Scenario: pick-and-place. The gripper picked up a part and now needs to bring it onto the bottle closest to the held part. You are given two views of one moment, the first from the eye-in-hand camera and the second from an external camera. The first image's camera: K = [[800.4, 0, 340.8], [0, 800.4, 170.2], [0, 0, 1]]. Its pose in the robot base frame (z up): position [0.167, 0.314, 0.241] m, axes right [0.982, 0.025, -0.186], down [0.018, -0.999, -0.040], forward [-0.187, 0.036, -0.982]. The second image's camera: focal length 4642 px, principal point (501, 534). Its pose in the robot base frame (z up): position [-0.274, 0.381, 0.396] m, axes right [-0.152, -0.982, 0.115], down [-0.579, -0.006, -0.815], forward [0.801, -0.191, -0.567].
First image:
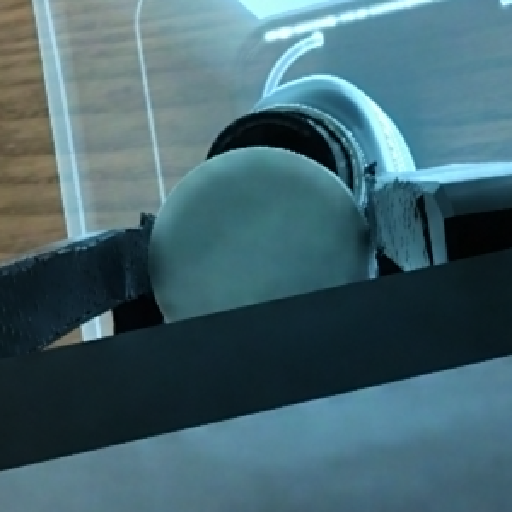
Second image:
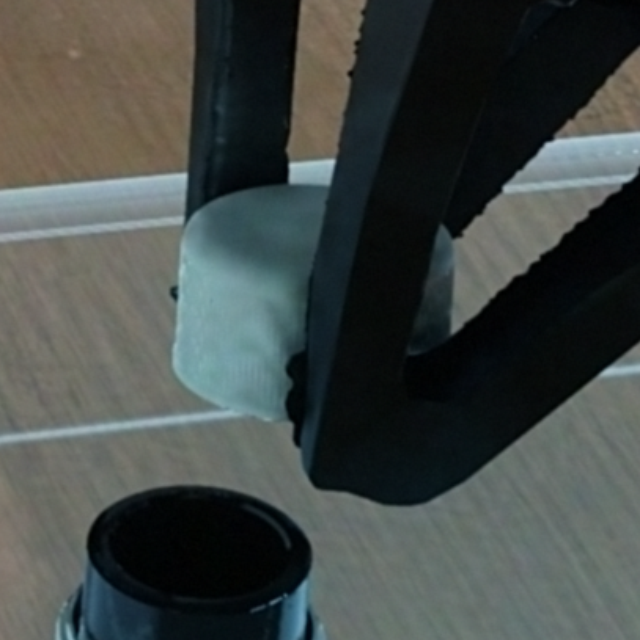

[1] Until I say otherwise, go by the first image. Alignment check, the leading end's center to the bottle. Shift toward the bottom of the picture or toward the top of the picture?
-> up

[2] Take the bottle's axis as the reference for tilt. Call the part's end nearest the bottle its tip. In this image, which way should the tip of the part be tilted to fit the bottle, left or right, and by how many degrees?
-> Right, 9 degrees

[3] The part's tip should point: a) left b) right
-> b

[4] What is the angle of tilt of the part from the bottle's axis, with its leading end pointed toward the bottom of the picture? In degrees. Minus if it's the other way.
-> 1

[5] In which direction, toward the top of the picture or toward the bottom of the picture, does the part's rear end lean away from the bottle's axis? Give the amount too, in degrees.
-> 1 degree up

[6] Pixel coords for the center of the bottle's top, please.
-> (268, 180)

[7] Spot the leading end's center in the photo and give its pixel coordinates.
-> (271, 253)

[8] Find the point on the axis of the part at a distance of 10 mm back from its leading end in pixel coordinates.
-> (263, 256)

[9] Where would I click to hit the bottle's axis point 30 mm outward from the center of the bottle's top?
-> (206, 173)

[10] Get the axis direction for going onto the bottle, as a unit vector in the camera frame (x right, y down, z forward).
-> [0.19, 0.04, 0.98]

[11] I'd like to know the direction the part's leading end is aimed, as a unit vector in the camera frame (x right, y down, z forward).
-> [0.03, 0.06, 1.00]

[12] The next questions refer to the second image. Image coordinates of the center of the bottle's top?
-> (200, 544)

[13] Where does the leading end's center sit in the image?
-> (312, 368)

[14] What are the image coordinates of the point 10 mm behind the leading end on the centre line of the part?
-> (316, 282)

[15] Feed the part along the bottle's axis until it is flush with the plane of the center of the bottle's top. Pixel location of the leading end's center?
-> (296, 512)

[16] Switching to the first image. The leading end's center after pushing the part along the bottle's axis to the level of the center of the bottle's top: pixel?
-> (301, 246)

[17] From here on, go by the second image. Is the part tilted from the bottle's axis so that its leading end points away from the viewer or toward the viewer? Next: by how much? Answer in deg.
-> 9 degrees toward
